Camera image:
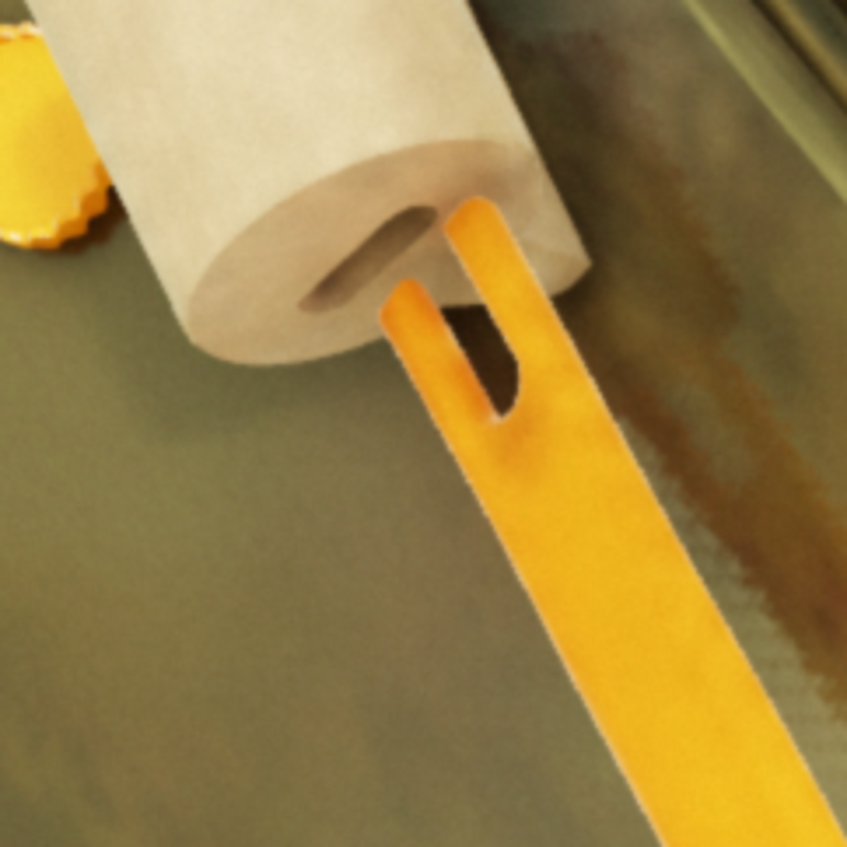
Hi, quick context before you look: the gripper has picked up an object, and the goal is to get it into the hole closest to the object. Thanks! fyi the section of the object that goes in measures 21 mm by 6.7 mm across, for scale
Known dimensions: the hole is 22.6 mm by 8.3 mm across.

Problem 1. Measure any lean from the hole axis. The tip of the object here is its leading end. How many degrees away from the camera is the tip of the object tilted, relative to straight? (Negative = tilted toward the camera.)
15°

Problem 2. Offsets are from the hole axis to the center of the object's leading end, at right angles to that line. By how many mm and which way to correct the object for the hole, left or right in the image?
7.3 mm left

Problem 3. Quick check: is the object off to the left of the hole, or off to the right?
It's off to the right.

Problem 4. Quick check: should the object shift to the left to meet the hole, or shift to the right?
It should shift to the left.

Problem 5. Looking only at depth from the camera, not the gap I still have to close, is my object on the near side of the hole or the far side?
It's on the near side.

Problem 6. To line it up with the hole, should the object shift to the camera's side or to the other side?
the other side

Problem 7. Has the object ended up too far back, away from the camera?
No
